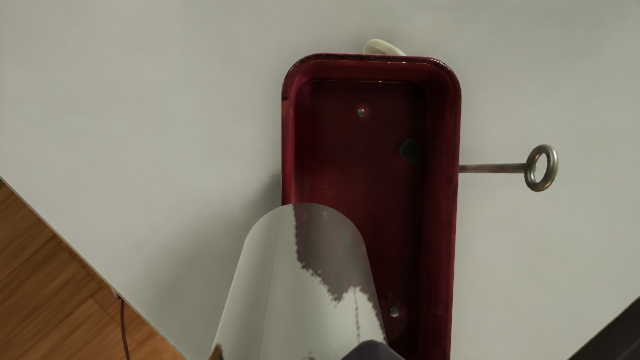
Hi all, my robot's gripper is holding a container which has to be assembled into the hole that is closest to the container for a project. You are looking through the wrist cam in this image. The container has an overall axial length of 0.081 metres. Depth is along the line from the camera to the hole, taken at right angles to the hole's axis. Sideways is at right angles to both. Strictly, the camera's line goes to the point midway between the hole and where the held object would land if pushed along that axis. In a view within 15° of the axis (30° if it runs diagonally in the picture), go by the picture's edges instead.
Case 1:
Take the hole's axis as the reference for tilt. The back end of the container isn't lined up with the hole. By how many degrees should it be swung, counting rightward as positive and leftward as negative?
+9°

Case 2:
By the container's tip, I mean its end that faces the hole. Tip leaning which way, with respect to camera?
Toward the camera.

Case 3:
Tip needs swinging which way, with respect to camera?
Away from the camera.

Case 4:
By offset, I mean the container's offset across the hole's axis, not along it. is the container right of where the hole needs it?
no

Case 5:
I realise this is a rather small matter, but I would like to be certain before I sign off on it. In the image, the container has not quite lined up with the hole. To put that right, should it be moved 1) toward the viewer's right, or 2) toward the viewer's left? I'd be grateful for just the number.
1

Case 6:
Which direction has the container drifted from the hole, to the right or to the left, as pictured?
It has drifted to the left.
